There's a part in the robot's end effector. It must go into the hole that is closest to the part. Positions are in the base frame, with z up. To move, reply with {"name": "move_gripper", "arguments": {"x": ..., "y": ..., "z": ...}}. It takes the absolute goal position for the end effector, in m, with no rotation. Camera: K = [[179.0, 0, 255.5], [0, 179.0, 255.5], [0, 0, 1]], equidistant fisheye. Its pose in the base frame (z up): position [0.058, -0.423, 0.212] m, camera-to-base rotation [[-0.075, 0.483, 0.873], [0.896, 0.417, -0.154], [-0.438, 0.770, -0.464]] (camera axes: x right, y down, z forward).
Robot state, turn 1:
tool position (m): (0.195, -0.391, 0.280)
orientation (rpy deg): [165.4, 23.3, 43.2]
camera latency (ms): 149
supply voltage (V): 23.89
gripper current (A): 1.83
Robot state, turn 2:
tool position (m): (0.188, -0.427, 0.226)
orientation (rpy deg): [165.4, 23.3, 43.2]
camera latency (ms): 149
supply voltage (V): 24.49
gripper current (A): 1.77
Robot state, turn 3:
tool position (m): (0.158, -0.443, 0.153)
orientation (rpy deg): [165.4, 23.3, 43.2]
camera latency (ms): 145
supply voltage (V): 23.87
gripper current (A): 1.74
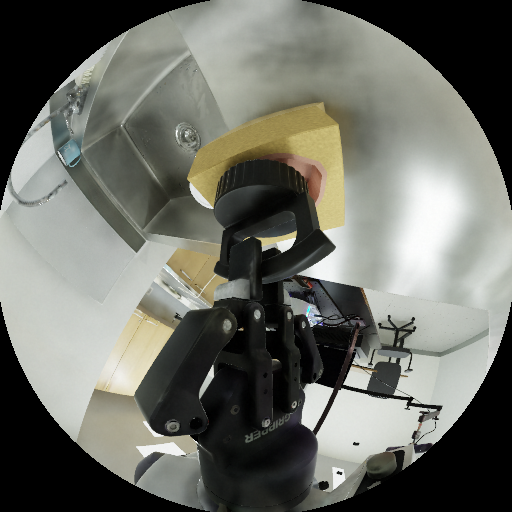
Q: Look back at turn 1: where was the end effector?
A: (0.195, -0.391, 0.280)
